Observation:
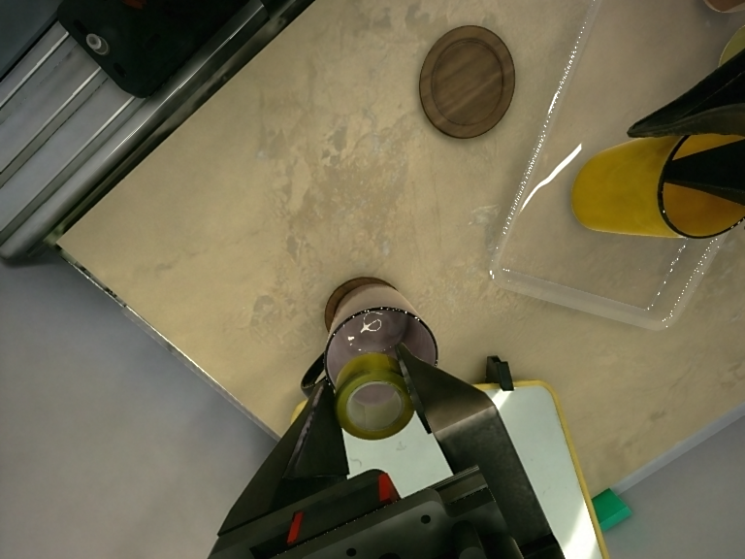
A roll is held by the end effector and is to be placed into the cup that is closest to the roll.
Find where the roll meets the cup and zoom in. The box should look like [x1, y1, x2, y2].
[230, 210, 460, 440]
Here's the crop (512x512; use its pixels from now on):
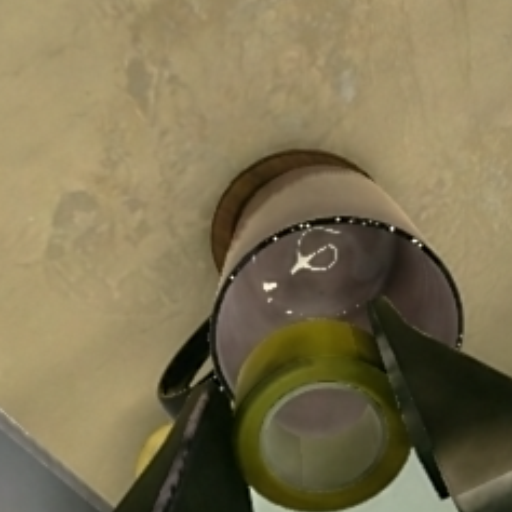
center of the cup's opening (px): [338, 336]
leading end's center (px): [318, 393]
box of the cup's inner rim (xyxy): [217, 224, 456, 438]
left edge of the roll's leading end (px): [236, 408]
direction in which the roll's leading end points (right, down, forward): [-0.07, -0.24, 0.97]
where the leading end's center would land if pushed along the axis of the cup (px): [310, 324]
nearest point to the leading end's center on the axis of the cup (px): [353, 406]
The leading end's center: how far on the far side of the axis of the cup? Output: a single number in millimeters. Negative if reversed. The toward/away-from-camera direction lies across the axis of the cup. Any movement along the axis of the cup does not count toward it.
-6.4
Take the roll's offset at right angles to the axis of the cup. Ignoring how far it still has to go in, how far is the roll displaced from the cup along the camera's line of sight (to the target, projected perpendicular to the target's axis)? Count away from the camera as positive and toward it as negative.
-6.4 mm
